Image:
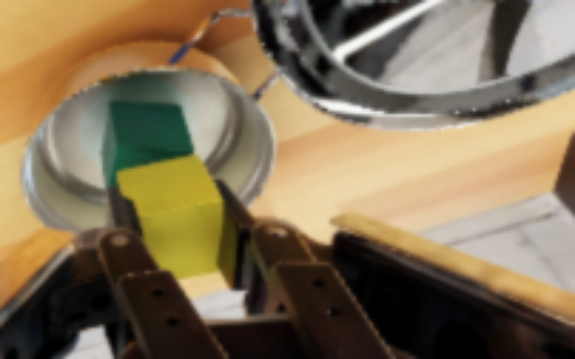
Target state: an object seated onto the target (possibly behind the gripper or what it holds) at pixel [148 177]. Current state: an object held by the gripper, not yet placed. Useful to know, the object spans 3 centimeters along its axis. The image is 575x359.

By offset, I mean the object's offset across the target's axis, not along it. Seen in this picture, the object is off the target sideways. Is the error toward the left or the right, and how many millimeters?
Toward the right, 3.5 mm
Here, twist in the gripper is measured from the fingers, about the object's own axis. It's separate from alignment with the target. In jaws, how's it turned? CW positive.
-10°
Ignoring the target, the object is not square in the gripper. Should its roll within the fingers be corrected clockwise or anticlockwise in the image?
Clockwise
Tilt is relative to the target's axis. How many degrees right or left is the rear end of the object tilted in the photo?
4° right.
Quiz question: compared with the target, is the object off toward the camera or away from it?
Toward it
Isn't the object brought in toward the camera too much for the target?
Yes
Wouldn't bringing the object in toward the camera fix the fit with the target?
No
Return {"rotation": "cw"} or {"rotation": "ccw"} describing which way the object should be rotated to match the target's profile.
{"rotation": "cw"}
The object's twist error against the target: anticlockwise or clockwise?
The twist error is anticlockwise.
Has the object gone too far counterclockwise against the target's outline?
Yes
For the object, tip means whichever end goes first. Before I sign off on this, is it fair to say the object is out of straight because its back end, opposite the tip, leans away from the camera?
No
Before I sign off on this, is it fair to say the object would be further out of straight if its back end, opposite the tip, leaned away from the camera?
No
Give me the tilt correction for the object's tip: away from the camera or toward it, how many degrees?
Toward the camera, 13°
